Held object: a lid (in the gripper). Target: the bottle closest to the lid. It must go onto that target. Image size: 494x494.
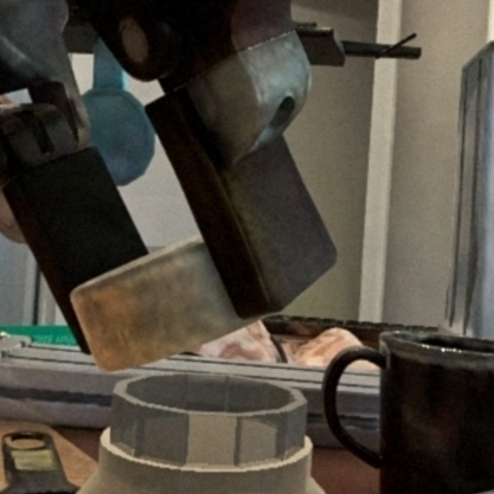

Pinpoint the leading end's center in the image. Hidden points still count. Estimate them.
[205, 327]
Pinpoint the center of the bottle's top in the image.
[209, 390]
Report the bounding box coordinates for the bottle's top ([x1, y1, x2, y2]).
[112, 371, 306, 415]
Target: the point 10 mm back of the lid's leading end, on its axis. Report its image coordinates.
[185, 276]
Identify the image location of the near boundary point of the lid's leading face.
[204, 346]
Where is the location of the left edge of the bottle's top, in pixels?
[112, 385]
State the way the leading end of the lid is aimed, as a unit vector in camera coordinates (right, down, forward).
[0.36, 0.93, 0.02]
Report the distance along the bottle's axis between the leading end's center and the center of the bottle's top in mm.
11.5 mm
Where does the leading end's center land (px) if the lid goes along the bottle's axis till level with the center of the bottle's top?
[201, 390]
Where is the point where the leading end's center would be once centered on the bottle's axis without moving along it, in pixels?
[213, 327]
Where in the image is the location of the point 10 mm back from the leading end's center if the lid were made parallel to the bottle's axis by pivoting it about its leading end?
[208, 272]
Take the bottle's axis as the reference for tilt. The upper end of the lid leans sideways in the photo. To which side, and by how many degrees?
Left, 25.0°
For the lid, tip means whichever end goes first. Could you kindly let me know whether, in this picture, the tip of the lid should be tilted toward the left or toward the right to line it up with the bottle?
The tip should be tilted toward the left.
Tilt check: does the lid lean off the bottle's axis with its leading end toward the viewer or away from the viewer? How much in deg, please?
1.2° away
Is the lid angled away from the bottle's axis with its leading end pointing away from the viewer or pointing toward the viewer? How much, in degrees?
1.2° away
